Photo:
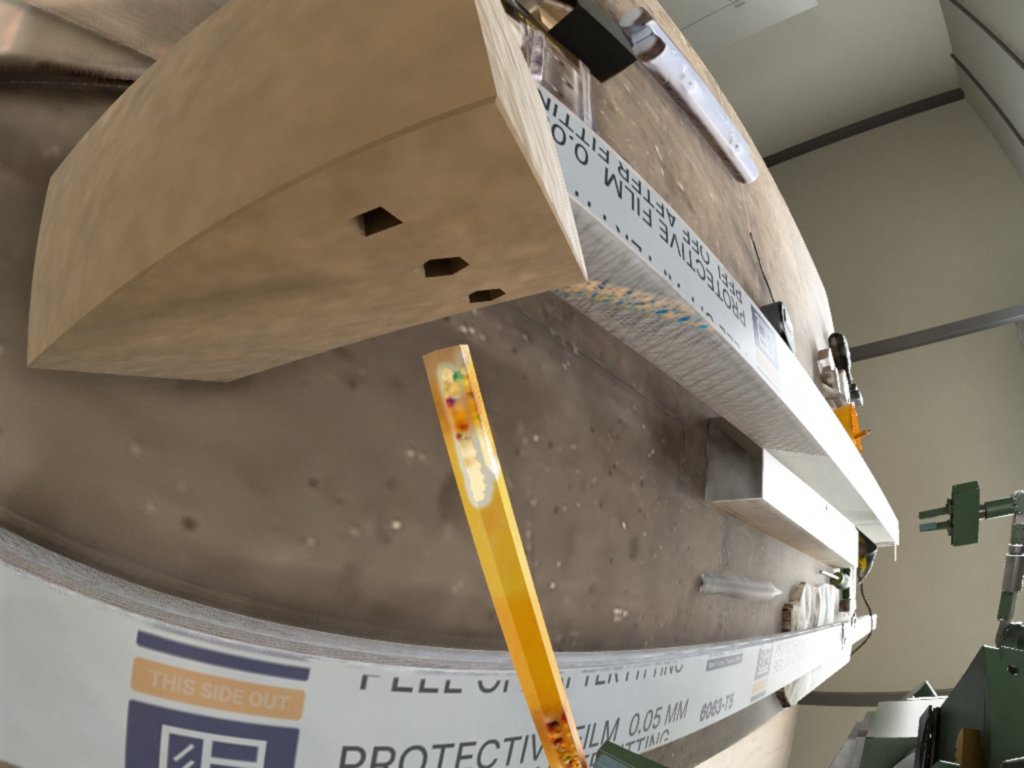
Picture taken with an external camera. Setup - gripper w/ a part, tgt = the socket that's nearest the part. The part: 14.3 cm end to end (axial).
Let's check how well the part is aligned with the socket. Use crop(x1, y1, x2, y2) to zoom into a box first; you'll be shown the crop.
crop(250, 170, 640, 560)
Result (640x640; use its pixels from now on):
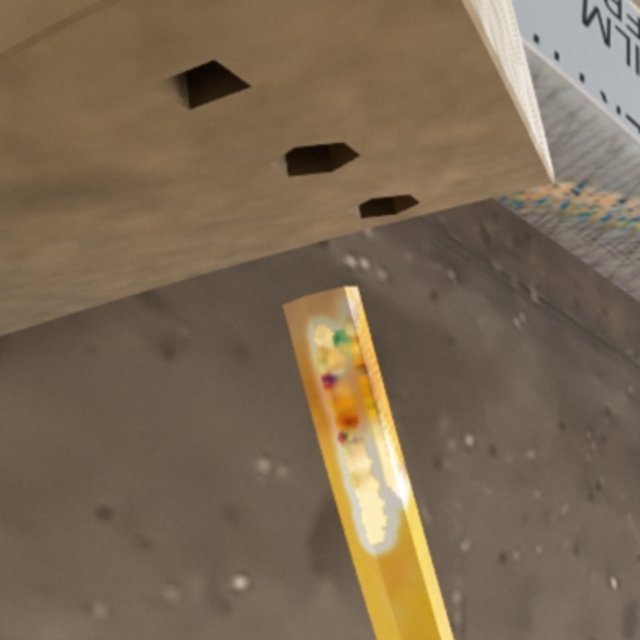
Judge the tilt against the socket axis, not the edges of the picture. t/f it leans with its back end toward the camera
false
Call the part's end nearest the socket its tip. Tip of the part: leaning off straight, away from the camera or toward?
Toward
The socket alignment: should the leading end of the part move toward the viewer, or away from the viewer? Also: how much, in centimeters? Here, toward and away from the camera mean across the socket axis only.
toward, 0.07 cm
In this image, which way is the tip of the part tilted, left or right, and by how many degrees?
Left, 5 degrees
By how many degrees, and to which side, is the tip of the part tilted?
5° to the left
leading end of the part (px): [320, 295]
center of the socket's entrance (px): [314, 160]
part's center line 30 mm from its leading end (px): [395, 568]
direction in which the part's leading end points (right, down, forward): [-0.26, -0.97, 0.00]
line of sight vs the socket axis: 69°
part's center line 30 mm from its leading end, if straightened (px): [370, 580]
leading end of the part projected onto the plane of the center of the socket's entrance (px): [300, 164]
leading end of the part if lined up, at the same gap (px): [335, 292]
